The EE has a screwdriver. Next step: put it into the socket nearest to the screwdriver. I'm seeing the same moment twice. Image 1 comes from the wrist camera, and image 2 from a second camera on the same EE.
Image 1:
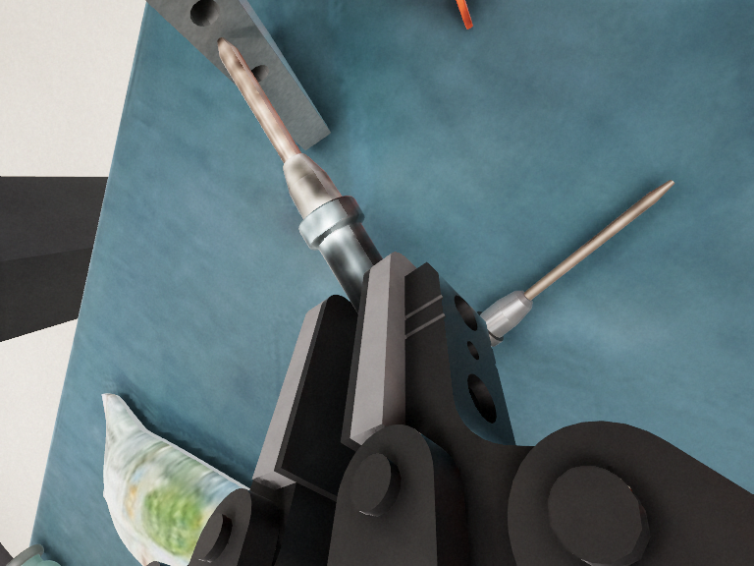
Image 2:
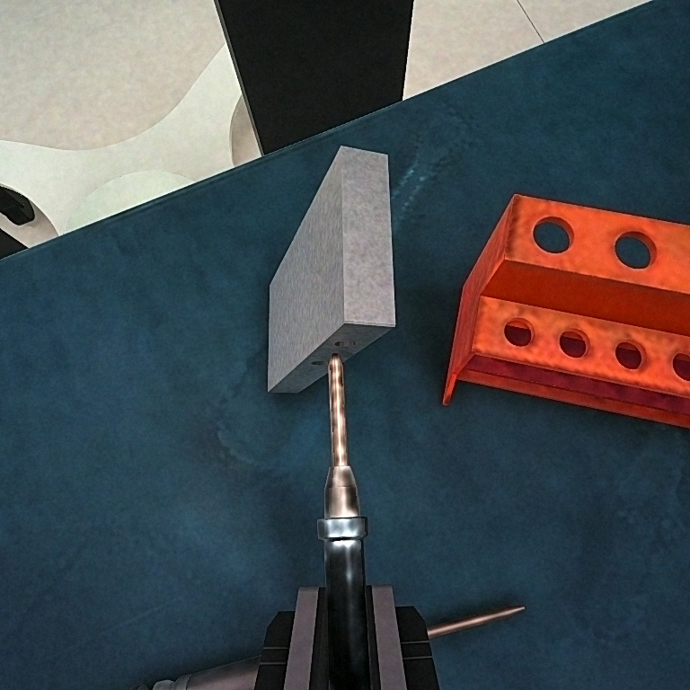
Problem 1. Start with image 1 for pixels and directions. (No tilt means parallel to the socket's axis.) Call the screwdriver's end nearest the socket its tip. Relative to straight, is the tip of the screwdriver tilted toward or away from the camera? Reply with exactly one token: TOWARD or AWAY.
AWAY
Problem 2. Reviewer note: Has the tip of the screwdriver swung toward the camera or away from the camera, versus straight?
The tip has swung 5° away from the camera.
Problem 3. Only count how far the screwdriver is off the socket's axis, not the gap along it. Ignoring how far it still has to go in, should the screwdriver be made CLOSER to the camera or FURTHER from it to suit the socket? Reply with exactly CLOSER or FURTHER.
CLOSER
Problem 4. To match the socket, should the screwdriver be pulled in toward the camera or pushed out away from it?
Pulled in
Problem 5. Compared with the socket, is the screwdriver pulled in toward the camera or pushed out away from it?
Pushed out
